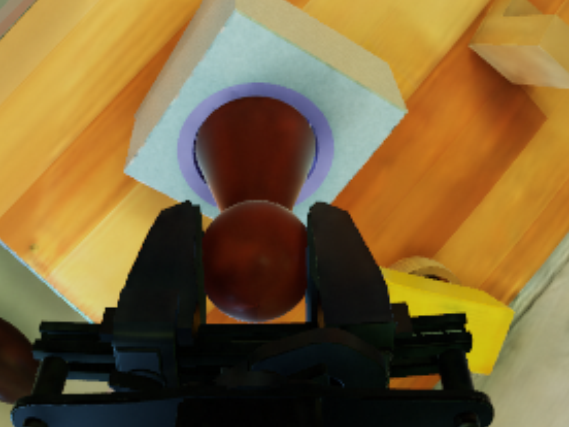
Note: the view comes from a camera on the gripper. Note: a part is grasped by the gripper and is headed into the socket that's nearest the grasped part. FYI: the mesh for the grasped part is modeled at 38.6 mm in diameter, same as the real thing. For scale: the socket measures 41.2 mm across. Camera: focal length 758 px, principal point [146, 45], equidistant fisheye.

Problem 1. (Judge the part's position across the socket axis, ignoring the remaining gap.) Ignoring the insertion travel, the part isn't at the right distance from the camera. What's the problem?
It's too close to the camera.
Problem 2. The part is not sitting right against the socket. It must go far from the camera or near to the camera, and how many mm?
Far from the camera, by 3.5 mm.
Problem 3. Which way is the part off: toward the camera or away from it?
Toward the camera, 3.5 mm.
